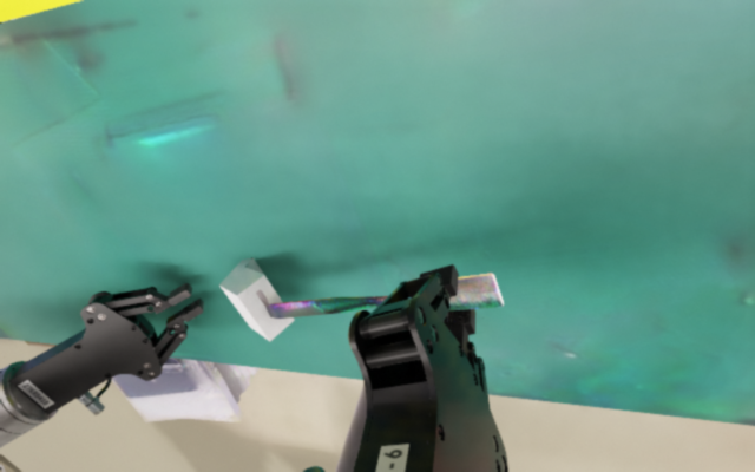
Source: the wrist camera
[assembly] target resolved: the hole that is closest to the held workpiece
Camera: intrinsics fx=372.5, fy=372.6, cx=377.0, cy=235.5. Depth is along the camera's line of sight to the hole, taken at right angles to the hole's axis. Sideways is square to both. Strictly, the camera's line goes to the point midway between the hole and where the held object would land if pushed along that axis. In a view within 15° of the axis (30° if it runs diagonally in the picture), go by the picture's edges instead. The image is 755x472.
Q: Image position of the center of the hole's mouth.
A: (263, 298)
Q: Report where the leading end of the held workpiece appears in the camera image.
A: (268, 311)
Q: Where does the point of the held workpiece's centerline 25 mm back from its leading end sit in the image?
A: (289, 309)
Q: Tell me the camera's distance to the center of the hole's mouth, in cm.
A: 30.9 cm
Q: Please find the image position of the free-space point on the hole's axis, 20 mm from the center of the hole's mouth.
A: (273, 303)
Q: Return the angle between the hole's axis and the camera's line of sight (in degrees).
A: 26
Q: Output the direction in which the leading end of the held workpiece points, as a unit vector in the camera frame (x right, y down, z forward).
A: [-0.78, 0.18, 0.60]
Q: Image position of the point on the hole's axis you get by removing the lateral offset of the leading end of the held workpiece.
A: (265, 299)
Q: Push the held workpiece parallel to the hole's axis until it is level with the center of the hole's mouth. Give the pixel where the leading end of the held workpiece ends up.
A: (266, 310)
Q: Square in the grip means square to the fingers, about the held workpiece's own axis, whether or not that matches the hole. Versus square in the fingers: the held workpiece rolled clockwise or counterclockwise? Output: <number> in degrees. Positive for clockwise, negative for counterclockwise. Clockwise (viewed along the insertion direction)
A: 11
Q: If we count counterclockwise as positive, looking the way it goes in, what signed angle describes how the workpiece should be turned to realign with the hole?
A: 12°
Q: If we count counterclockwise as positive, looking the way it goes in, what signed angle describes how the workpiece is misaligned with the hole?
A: -12°
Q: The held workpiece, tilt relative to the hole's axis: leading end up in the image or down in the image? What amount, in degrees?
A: 20 degrees down
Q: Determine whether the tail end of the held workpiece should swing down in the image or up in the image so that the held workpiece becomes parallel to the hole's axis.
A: Down
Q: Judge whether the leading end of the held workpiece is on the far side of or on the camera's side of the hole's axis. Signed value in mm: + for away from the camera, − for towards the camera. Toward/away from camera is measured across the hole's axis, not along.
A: 8
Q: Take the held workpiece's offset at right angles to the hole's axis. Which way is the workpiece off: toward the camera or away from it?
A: Away from the camera, 8 mm.
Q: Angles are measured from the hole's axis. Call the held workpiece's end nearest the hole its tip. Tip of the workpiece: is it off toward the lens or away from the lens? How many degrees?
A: Toward the lens, 3°
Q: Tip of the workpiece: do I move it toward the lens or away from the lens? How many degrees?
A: Away from the lens, 3°
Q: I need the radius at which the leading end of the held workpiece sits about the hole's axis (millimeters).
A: 10
